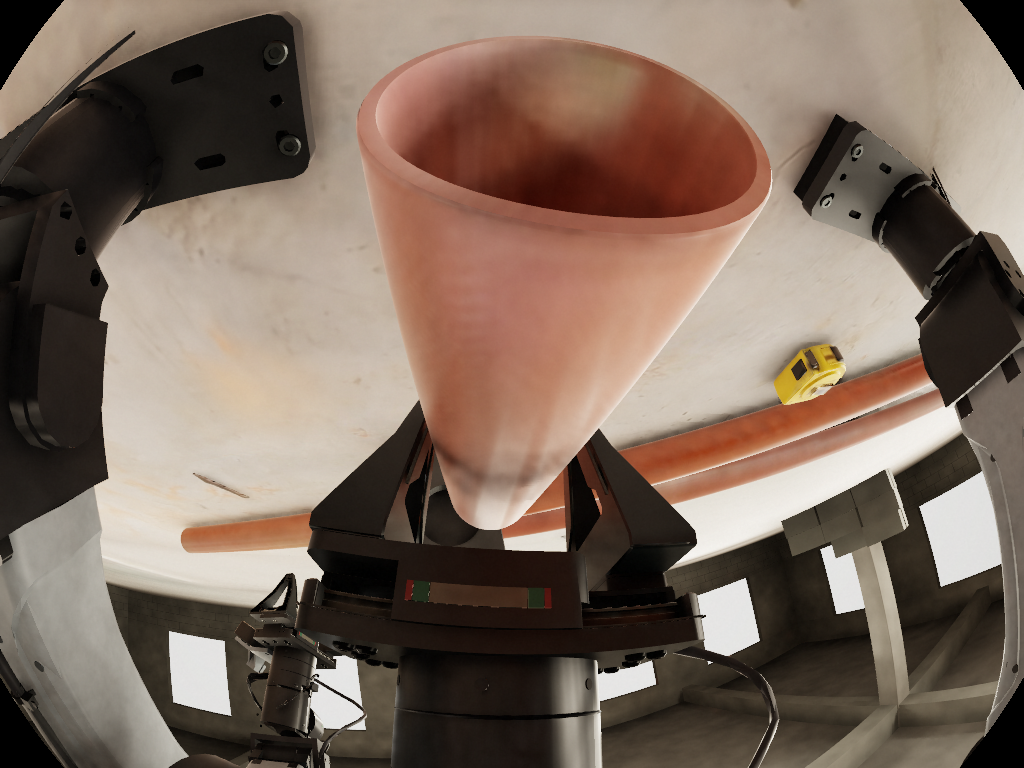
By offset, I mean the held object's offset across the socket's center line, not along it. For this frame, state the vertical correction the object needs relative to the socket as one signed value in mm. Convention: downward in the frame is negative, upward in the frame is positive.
+6.2 mm
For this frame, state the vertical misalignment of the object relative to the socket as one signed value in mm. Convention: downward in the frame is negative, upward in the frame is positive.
-6.2 mm
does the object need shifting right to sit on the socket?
no
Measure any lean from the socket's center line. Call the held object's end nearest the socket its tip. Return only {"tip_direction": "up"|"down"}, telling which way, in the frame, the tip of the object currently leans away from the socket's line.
{"tip_direction": "up"}
